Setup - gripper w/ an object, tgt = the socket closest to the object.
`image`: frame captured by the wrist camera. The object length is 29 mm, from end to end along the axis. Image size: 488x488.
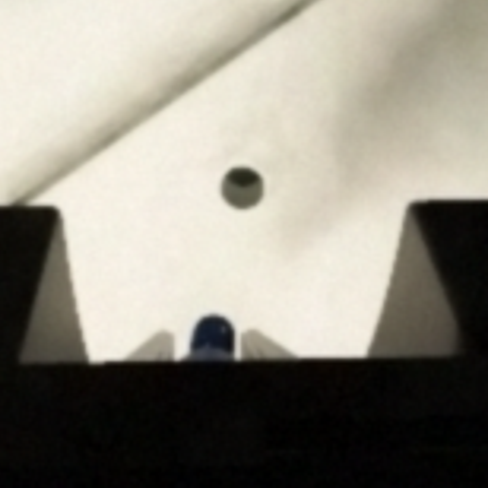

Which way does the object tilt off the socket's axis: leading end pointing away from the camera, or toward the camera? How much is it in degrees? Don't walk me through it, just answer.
Away, 5°
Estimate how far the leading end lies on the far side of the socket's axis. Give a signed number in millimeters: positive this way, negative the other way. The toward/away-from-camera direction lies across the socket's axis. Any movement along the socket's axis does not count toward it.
22
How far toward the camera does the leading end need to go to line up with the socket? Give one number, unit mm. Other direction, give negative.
22
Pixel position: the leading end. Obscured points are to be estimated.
(213, 335)
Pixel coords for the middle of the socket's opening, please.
(242, 188)
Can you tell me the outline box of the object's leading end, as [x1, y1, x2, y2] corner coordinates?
[192, 313, 235, 357]
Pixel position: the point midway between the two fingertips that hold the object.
(203, 351)
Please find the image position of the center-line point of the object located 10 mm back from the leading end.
(211, 358)
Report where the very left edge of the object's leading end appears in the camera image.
(192, 333)
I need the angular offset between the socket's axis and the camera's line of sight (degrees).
19°
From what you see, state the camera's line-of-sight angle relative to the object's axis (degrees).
22°
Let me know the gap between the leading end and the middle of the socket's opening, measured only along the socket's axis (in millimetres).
20 mm
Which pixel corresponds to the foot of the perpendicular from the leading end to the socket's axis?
(241, 223)
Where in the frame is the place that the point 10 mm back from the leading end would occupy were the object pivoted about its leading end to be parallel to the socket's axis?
(211, 363)
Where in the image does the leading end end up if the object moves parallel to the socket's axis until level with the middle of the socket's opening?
(217, 289)
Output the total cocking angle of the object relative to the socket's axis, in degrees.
5°
